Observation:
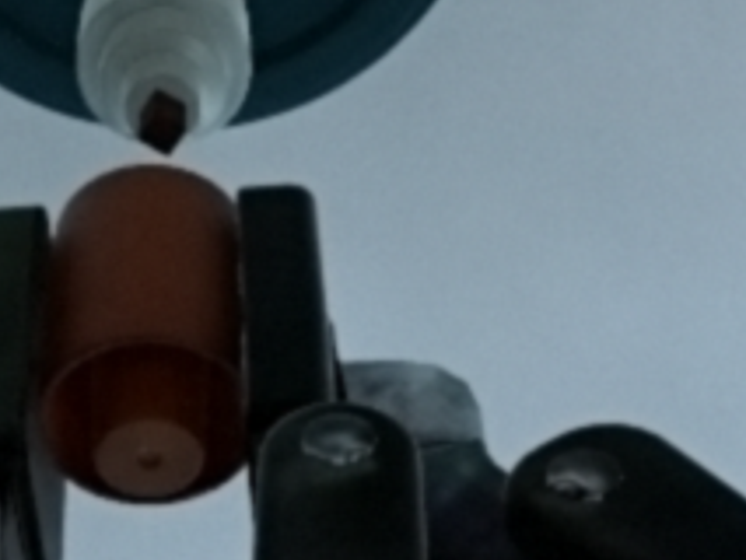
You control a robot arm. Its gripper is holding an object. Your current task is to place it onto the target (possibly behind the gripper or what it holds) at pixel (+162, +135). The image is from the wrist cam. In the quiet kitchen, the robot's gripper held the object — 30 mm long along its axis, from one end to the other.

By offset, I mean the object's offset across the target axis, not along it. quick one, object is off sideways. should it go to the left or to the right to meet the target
to the right
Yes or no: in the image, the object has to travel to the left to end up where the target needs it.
No
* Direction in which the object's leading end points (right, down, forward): [-0.07, -0.64, 0.77]
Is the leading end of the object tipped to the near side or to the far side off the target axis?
Near side
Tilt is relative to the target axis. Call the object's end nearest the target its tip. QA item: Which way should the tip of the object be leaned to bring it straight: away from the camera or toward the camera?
The tip should be leaned 11° away from the camera.
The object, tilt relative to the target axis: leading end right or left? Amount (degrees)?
Left, 1°
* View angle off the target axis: 23°
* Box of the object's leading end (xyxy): [53, 161, 248, 316]
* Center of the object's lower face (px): x=151, y=241
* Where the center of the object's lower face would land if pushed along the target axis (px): x=152, y=208
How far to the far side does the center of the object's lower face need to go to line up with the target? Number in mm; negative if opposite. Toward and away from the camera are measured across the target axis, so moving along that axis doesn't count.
-7.8
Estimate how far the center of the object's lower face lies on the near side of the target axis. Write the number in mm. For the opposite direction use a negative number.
-7.8
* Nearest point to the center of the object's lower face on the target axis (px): x=161, y=166
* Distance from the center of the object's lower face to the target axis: 7.8 mm
